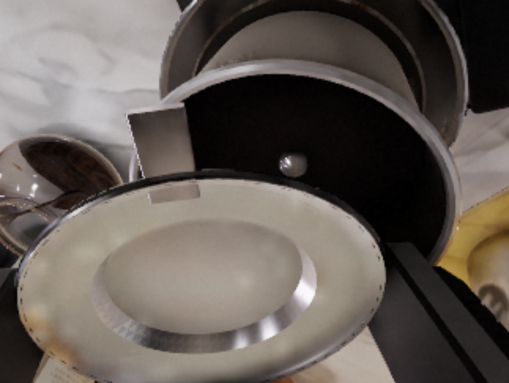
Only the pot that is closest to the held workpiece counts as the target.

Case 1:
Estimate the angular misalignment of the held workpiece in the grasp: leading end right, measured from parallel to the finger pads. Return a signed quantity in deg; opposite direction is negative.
0

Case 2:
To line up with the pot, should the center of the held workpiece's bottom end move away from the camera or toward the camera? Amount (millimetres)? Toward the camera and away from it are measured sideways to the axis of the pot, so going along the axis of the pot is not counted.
8.0 mm toward

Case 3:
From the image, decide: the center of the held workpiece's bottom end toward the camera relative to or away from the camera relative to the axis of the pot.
away
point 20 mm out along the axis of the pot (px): (266, 286)

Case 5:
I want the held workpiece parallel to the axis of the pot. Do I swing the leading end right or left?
right

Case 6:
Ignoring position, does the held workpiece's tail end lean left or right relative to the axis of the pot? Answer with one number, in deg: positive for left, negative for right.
-18
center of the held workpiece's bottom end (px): (204, 274)

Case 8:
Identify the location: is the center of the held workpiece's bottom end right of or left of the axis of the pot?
left

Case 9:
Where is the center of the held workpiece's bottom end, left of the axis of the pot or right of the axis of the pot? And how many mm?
12.9 mm left
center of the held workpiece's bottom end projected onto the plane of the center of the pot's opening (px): (221, 225)
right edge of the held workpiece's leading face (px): (301, 278)
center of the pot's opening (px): (279, 217)
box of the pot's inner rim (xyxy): [138, 75, 449, 310]
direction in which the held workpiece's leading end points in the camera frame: [-0.08, -0.64, 0.77]
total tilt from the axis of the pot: 18 degrees
